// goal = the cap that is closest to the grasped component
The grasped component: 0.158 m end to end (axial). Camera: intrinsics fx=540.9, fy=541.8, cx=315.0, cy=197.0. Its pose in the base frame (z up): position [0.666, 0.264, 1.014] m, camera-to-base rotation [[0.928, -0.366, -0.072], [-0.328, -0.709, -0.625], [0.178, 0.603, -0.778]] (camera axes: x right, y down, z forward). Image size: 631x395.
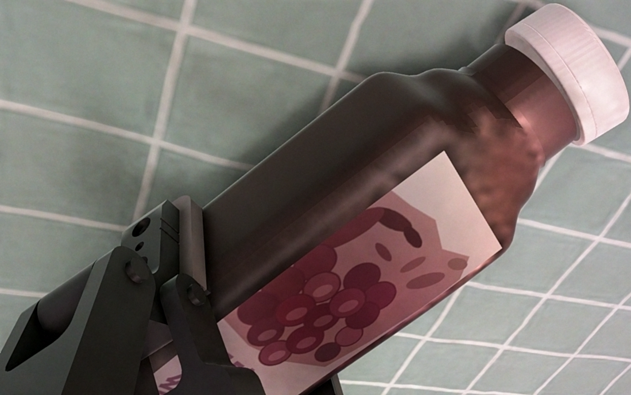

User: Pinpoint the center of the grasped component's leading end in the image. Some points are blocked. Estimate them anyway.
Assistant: x=532, y=94

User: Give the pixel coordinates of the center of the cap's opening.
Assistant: x=542, y=88

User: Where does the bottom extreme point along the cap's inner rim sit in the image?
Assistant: x=576, y=141

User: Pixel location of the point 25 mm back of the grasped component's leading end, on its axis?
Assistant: x=462, y=147

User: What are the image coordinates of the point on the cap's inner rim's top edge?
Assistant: x=509, y=36

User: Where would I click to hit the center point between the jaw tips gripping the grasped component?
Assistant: x=236, y=281

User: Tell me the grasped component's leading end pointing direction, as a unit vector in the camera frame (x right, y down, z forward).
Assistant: [0.79, -0.61, -0.08]

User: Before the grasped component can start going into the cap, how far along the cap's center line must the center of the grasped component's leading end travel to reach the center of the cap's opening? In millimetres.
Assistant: 4 mm

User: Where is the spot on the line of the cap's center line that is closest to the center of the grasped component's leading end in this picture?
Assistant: x=530, y=96

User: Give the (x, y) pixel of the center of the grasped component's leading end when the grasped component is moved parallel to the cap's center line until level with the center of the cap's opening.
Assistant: x=544, y=86

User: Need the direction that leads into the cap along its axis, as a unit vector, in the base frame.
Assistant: [0.97, 0.23, 0.00]

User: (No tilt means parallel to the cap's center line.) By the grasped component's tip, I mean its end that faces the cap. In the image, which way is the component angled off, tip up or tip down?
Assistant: Tip up

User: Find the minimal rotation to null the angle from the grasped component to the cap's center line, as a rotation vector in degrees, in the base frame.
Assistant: [2, -9, 0]

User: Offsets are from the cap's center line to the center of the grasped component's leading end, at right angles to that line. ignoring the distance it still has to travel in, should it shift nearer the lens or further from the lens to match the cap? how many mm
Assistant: further from the lens, 4 mm

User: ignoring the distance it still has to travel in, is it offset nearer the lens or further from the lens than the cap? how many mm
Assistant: nearer the lens, 4 mm

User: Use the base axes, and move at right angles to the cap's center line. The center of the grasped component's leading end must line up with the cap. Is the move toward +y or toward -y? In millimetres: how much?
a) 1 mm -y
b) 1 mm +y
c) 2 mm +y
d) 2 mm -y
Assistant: d

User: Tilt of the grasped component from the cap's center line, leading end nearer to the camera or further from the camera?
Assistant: further

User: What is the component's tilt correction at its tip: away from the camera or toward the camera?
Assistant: The tip needs 8° toward the camera.
